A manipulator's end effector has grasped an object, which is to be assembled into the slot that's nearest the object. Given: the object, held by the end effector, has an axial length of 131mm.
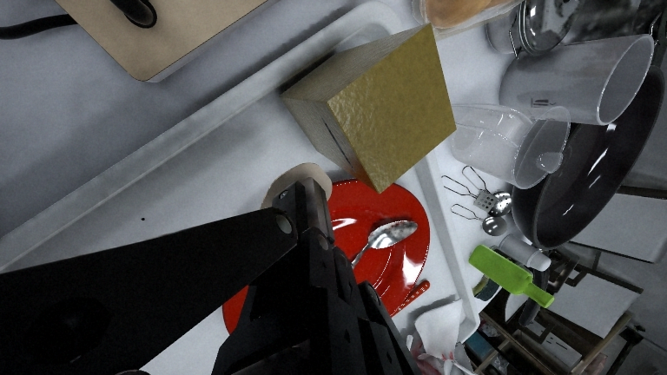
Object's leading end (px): [324, 172]
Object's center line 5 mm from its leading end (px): [317, 178]
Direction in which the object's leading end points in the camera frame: [0.72, -0.69, 0.09]
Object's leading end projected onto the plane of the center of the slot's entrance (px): [348, 153]
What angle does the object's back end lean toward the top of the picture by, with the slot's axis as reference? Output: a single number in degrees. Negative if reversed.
-4
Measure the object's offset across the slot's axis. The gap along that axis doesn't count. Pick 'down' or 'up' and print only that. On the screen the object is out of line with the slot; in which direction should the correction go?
up
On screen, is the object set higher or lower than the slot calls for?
lower
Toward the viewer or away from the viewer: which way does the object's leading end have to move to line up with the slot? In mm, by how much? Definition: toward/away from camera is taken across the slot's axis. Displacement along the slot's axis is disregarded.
Unclear from this view: probably between 4.0 mm away and 15.0 mm away. A closer look or another angle would help.
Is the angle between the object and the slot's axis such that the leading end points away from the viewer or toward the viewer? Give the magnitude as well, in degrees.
0°
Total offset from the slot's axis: 9.3 mm
